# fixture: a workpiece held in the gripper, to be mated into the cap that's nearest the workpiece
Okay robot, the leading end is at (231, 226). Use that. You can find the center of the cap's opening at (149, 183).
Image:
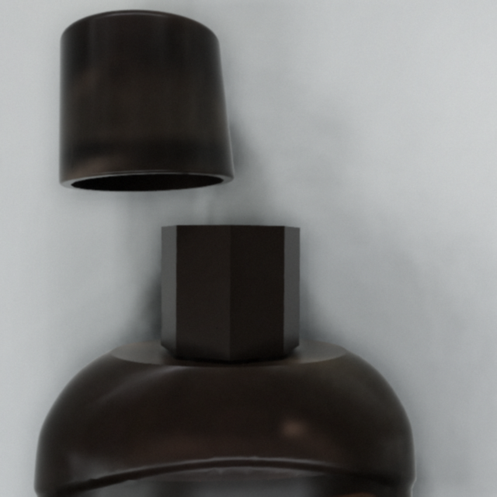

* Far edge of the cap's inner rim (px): (154, 189)
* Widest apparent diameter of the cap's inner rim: 152 px
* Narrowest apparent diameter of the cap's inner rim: 16 px
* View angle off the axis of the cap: 84°
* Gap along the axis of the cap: 9 mm
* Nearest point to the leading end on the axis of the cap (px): (151, 230)
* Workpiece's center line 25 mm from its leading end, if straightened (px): (237, 357)
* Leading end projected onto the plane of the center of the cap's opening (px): (228, 180)

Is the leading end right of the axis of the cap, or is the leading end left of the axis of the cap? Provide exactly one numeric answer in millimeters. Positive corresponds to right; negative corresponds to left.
15

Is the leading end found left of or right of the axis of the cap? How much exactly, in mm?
15 mm right

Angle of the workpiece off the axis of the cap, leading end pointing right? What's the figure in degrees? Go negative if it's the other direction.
3

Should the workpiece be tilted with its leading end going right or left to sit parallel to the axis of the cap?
Left

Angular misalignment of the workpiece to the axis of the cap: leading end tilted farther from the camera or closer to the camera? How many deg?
0°
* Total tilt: 3°
